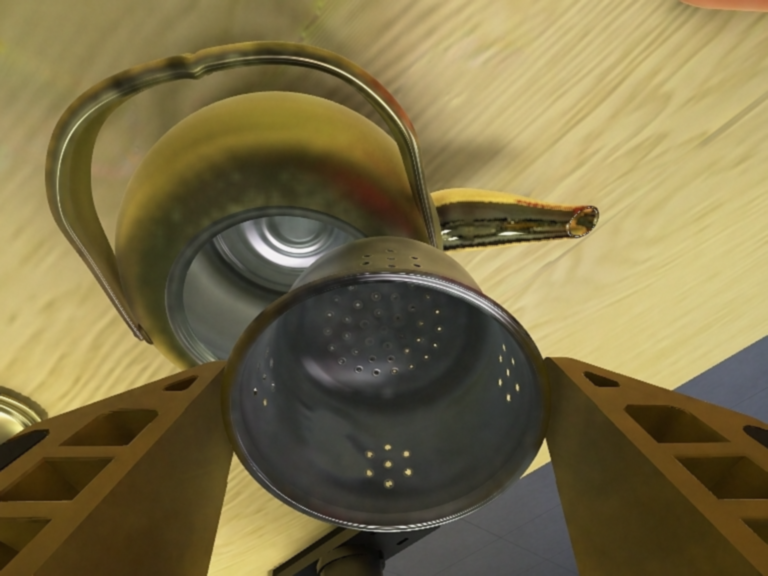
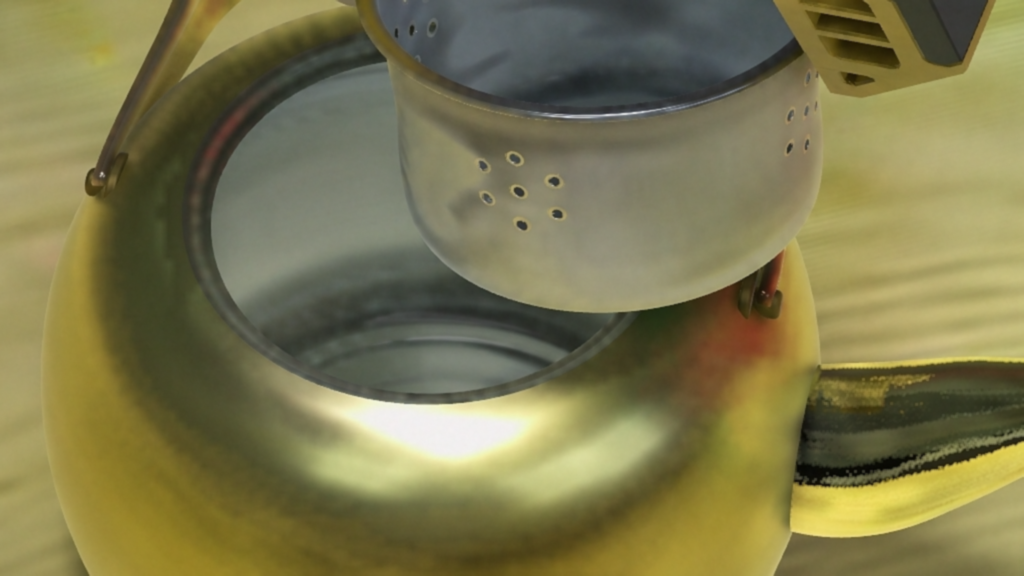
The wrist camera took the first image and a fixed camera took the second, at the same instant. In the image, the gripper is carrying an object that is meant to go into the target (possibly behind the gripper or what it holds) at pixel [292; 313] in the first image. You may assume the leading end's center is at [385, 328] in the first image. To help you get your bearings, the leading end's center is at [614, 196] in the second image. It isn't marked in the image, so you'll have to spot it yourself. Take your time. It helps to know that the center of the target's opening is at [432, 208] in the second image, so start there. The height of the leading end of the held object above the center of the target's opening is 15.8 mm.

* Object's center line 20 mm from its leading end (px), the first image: [386, 363]
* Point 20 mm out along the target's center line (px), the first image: [289, 351]
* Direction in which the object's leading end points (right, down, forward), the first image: [-0.01, -0.40, 0.92]
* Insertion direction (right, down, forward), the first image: [-0.16, -0.53, 0.83]
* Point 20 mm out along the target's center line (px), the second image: [430, 126]
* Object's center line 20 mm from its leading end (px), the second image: [607, 93]
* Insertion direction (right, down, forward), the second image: [0.00, 0.64, 0.77]
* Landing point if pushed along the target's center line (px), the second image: [612, 261]
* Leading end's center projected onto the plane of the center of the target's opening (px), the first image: [378, 301]
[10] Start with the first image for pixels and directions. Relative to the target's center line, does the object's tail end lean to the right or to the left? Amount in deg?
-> 9 deg left
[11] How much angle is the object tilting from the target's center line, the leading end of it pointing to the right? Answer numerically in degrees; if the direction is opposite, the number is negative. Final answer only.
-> 9
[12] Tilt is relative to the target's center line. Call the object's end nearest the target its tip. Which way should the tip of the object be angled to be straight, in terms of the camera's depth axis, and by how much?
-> Toward the camera, 9°
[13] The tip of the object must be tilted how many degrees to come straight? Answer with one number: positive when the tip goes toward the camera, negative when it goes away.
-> +9°
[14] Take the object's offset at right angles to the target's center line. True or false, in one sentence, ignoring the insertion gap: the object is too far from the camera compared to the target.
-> False, it is not too far from the camera.
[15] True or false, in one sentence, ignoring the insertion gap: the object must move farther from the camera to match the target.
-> True, it must move farther from the camera.
